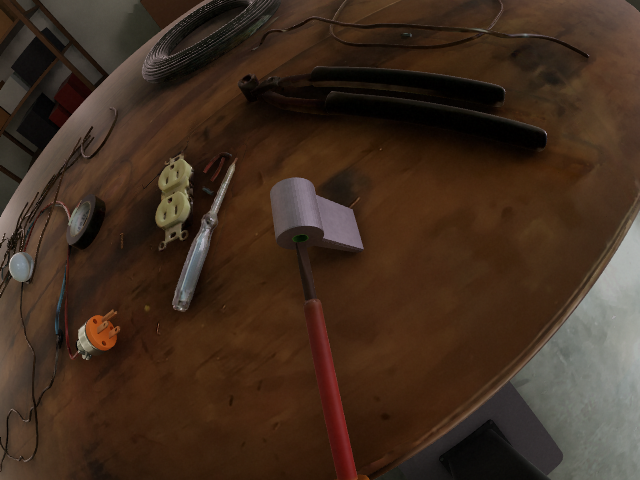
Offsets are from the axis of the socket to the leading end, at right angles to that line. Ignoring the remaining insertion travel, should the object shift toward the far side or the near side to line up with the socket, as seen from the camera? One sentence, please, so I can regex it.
It should shift toward the near side.
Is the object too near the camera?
No
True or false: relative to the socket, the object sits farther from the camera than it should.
True
